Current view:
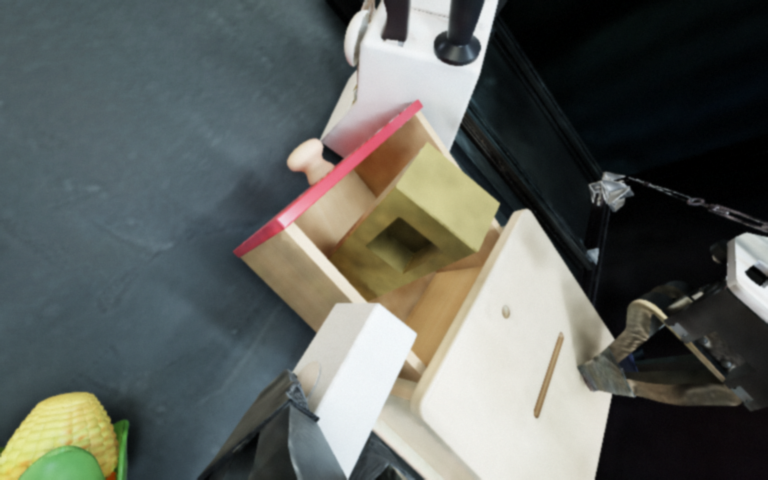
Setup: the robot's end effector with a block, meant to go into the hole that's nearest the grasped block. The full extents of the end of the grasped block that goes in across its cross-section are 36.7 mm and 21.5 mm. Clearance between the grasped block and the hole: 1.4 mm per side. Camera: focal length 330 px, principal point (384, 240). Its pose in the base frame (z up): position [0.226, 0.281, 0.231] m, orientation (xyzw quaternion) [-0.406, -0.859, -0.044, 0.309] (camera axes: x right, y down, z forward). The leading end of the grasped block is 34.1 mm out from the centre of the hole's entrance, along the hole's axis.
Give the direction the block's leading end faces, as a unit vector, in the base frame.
[-1.00, -0.04, 0.04]
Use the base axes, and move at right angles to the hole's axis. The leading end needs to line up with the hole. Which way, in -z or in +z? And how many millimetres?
-z, 2.2 mm
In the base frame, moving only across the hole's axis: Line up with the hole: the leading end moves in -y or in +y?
-y
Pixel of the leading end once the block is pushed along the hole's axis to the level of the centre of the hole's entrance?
(410, 254)
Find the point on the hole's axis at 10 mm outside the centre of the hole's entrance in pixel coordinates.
(390, 265)
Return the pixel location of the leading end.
(373, 316)
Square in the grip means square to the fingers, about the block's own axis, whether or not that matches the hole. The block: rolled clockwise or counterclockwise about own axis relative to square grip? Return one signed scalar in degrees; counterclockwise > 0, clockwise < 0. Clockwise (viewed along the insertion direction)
9
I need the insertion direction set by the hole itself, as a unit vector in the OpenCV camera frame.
[0.48, -0.73, 0.50]
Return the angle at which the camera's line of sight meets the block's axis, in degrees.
75 degrees
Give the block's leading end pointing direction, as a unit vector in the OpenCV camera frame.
[0.47, -0.76, 0.45]
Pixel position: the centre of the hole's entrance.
(400, 248)
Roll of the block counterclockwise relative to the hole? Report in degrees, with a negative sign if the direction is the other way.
-12
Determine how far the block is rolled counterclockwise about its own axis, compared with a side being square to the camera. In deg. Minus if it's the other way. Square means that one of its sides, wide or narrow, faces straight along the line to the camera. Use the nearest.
-27
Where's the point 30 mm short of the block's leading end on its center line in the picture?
(334, 386)
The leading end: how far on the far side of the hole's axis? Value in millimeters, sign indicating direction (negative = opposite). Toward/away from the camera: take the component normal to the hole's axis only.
0.1
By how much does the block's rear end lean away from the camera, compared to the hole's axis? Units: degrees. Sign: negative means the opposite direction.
3
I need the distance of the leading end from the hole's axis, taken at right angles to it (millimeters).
5.1 mm
